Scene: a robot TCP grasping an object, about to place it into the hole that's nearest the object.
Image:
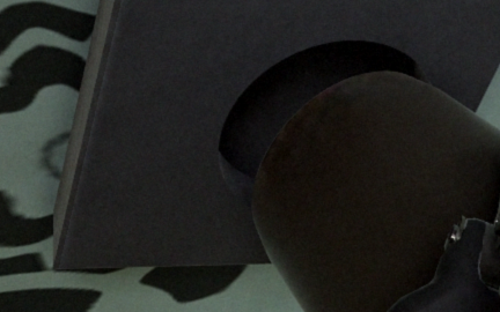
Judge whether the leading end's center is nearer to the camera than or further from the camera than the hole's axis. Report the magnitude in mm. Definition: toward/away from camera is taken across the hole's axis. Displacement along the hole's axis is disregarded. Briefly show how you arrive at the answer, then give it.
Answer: Leading end at (347, 162), hole at (333, 136)
Gap along the axis ≈ 13.1 mm
Pushed straight in, it lands at (334, 135)
Its miss has a component of 0.8 px nearer to the camera
Scale that way ≈ 2.36 px/mm
Offset = 0.8 / 2.36 = 0.3 mm
Final answer: nearer, 0.3 mm
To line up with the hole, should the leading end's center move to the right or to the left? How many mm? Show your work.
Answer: Leading end at (347, 162), hole at (333, 136)
Gap along the axis ≈ 13.1 mm
Pushed straight in, it lands at (334, 135)
Its miss has a component of 1.0 px to the right
Scale that way ≈ 3.25 px/mm
Offset = 1.0 / 3.25 = 0.3 mm
Final answer: left, 0.3 mm
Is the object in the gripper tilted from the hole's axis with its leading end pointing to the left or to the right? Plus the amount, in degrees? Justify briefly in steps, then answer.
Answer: Leading end at (347, 162)
30 mm back along its center line: (409, 223)
If it were straight, that would be at (382, 234)
The difference has a component of 28.7 px to the right
At about 3.77 px/mm, that's 28.7 / 3.77 = 7.6 mm
Its back end leans asin(7.6 / 30) = 15° that way, so its leading end points to the left
Final answer: left, 15 degrees
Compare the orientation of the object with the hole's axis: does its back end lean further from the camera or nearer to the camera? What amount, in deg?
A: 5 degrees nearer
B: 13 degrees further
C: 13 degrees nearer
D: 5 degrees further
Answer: D
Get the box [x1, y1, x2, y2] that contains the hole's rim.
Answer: [218, 40, 435, 220]
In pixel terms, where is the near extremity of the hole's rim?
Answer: (293, 54)
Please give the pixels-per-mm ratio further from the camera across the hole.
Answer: 2.4
